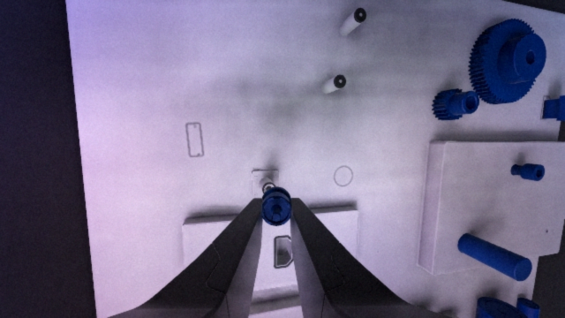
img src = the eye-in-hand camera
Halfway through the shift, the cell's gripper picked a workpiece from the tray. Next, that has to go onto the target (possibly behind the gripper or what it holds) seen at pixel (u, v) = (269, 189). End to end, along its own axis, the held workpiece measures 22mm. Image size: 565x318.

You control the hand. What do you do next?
Swing the workpiece's tail end 12 degrees right, pivoting on its leading end. Then slide it straight on.
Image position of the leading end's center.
(276, 200)
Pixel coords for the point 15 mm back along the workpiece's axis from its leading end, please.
(276, 211)
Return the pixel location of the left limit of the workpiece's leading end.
(261, 200)
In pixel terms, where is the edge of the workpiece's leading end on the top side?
(276, 186)
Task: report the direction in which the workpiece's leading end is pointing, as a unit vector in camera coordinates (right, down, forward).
[-0.03, -0.11, 0.99]
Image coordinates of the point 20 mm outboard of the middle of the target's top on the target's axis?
(276, 199)
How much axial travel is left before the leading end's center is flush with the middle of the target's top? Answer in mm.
19.8 mm
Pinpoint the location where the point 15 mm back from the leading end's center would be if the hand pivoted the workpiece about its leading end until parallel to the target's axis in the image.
(283, 211)
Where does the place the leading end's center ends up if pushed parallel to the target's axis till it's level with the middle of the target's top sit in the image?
(269, 190)
